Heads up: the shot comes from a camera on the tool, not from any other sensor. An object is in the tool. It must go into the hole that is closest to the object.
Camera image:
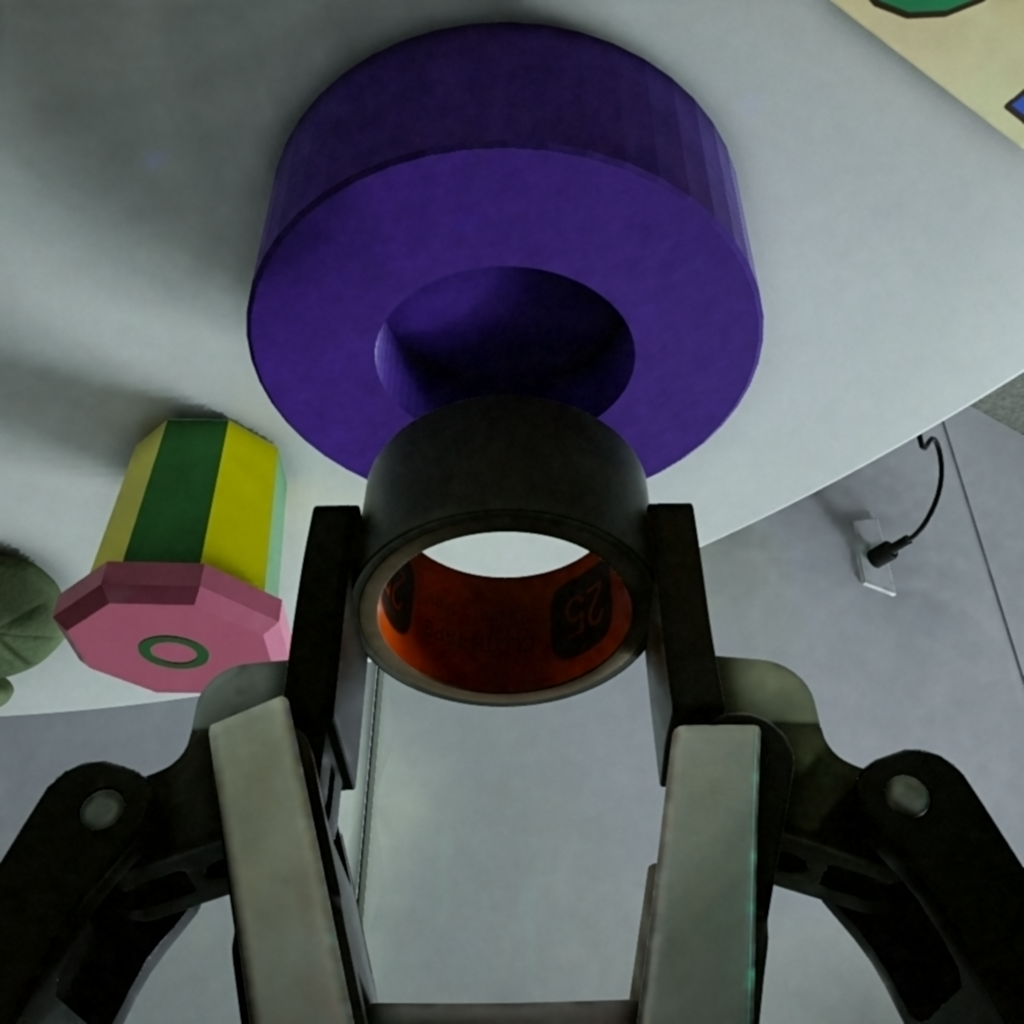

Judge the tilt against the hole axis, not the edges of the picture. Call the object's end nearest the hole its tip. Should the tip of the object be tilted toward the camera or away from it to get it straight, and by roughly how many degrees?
Toward the camera, 10.1°
